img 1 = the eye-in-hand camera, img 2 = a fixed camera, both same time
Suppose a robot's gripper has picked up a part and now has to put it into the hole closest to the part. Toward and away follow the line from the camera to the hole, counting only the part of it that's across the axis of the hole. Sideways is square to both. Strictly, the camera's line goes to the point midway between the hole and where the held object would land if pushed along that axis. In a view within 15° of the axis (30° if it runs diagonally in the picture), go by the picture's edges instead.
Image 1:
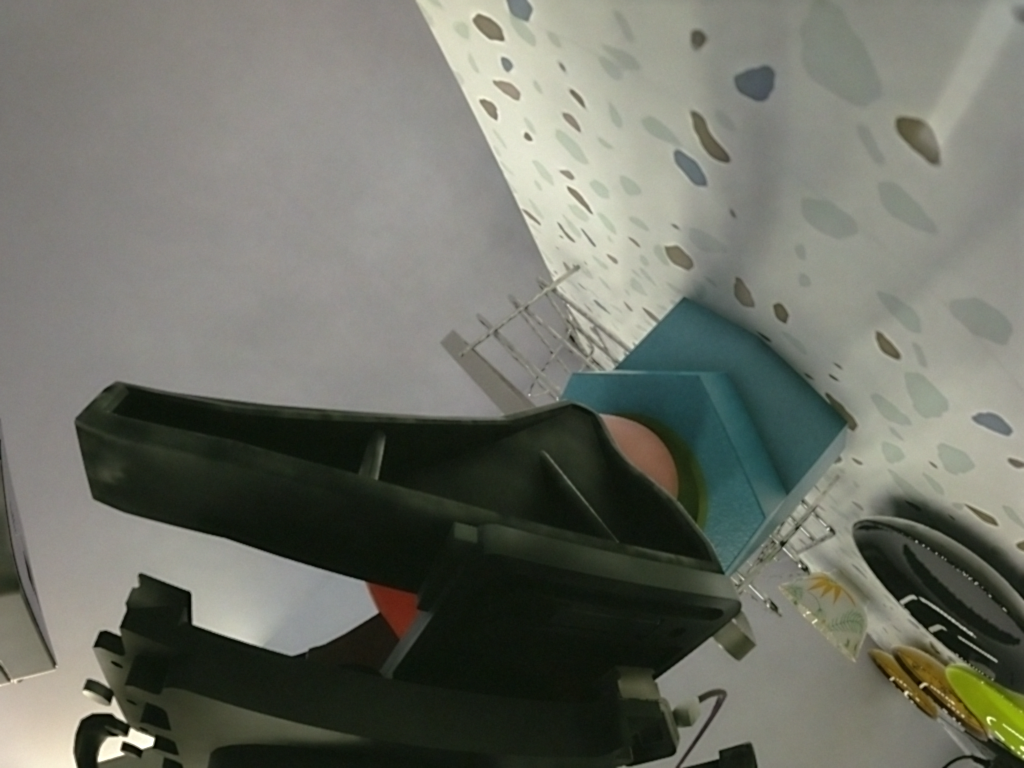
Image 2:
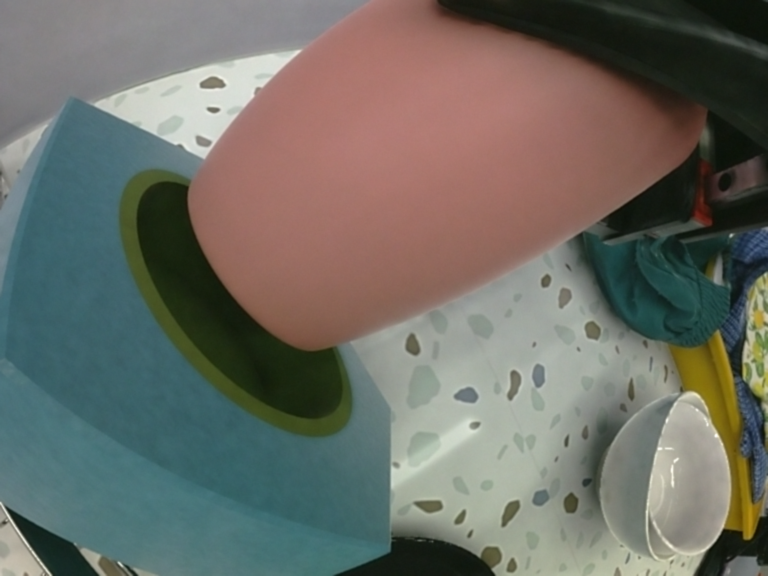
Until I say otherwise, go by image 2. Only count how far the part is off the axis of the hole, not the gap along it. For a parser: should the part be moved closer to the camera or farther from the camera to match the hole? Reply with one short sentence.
It should be moved closer to the camera.
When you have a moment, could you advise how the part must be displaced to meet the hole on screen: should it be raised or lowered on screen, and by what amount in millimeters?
Lowered, 4 mm
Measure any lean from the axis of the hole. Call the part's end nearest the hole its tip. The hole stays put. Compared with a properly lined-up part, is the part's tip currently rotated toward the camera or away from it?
The tip is rotated 2° away from the camera.
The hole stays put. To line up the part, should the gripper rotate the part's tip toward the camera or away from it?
Rotate the tip 2° toward the camera.
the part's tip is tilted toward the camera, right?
no
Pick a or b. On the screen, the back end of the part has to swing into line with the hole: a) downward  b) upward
b
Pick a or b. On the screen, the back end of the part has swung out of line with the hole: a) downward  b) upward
a
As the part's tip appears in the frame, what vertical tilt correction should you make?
Tip tilted down
